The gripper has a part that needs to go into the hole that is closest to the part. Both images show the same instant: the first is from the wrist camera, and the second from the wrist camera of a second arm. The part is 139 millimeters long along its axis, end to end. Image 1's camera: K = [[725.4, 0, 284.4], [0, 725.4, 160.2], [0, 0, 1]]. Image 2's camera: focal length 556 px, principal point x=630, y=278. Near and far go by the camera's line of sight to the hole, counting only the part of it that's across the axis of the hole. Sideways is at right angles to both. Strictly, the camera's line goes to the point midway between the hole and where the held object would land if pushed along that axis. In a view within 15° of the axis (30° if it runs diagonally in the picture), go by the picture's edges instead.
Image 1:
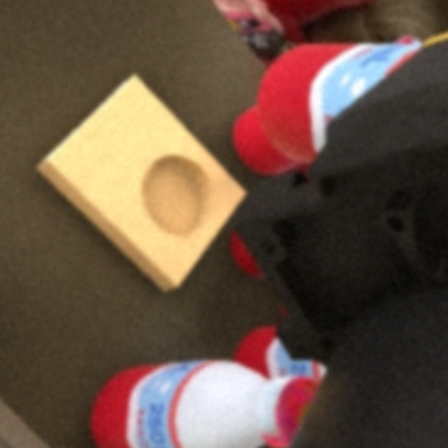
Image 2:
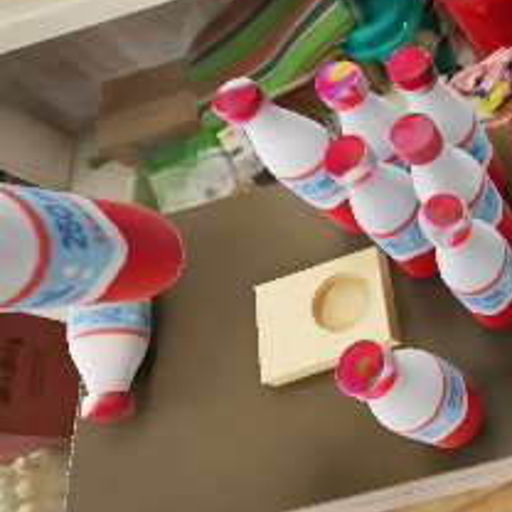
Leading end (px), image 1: x=305, y=101
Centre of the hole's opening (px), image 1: x=179, y=194
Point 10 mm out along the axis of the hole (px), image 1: x=188, y=190
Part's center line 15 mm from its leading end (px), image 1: x=324, y=104
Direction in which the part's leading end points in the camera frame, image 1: [-0.45, -0.14, 0.88]
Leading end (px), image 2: x=134, y=252
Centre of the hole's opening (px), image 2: x=341, y=301
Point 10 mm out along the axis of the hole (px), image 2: x=332, y=296
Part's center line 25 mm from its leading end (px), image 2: x=95, y=251
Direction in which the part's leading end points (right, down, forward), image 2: [-0.19, -0.02, 0.98]
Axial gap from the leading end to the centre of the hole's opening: 0.143 m
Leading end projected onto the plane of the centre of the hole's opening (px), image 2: x=320, y=327
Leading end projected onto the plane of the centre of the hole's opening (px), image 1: x=141, y=191
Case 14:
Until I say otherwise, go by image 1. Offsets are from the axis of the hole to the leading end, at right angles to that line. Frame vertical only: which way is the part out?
Toward the top
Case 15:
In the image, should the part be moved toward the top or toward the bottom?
Bottom
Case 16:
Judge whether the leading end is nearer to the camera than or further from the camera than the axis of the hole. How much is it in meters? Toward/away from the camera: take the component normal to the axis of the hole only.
0.020 m nearer
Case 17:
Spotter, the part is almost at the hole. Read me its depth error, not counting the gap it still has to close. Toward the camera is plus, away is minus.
+20 mm
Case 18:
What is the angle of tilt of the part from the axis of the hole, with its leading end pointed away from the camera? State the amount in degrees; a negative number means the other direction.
21
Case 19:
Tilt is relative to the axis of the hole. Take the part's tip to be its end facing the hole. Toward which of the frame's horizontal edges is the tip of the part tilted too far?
Toward the top edge
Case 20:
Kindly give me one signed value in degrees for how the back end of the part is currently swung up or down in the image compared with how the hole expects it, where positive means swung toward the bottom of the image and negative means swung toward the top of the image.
+18°
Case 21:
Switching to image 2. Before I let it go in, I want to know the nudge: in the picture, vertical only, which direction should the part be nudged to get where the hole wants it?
Up
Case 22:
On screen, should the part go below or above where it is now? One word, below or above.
above
